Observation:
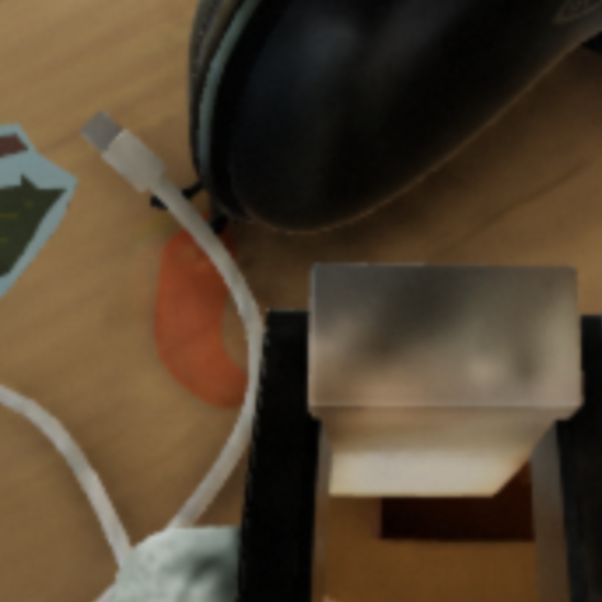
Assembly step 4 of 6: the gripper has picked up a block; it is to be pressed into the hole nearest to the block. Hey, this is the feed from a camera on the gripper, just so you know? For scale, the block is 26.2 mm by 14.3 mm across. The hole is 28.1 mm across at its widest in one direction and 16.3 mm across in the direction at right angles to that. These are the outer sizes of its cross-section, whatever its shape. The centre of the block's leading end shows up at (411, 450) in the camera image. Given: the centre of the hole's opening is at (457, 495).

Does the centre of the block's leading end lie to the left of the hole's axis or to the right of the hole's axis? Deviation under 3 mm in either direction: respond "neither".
Left
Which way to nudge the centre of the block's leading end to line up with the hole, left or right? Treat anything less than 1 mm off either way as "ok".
Right
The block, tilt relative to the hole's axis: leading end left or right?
Left
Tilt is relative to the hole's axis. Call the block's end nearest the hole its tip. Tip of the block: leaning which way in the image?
Left
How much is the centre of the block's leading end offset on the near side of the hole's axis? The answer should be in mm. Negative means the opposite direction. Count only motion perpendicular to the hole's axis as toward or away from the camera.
-2.5
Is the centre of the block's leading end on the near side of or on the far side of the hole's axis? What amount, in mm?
Far side, 2.5 mm
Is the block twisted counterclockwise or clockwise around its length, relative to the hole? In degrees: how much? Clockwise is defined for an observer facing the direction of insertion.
Counterclockwise, 2°
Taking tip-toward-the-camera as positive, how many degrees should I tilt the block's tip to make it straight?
12 degrees
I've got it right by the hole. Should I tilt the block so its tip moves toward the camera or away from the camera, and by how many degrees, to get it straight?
Tip toward the camera, 12°
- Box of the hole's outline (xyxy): [371, 448, 541, 541]
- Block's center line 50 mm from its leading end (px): (430, 387)
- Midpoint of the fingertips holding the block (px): (434, 365)
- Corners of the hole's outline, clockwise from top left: (376, 448), (541, 450), (541, 541), (371, 539)
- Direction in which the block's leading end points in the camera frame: [0.02, 0.34, 0.94]
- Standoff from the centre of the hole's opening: 16.3 mm
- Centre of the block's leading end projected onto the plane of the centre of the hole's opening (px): (415, 484)
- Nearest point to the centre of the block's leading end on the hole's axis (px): (456, 462)
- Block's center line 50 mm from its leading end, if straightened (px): (393, 302)
